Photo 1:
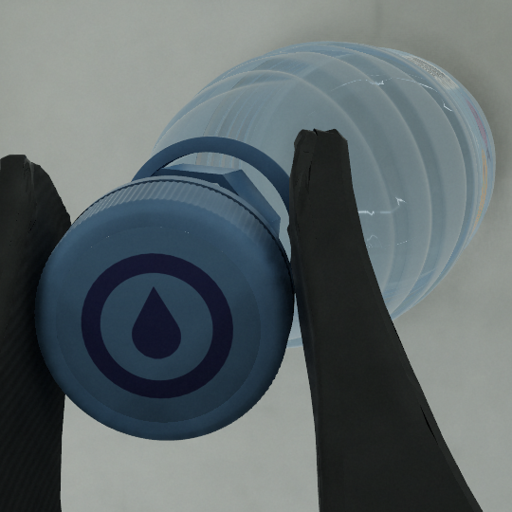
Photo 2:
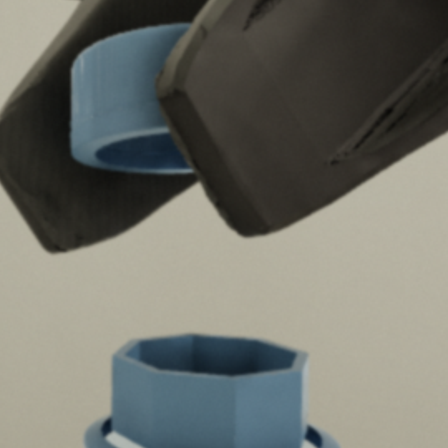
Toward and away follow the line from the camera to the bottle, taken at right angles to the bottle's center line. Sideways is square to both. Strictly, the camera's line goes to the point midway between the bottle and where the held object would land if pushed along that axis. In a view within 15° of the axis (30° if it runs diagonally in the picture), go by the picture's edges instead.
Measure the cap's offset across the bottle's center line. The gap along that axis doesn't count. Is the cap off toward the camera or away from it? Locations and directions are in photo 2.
away
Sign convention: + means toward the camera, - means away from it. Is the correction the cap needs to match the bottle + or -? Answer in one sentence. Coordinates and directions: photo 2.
The correction is +.
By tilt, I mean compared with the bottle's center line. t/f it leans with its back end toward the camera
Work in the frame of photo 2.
false
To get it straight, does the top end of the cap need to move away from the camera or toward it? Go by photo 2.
Toward
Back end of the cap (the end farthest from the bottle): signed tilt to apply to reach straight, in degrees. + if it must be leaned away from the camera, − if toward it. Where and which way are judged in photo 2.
-13.6°
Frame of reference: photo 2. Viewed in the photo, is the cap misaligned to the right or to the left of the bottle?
Left
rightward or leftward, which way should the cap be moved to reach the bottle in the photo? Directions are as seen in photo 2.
rightward
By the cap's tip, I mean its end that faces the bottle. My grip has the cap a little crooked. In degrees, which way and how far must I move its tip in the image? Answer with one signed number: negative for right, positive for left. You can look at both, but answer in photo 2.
3.1°
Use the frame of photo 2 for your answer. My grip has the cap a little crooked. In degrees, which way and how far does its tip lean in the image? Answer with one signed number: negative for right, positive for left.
-3.1°
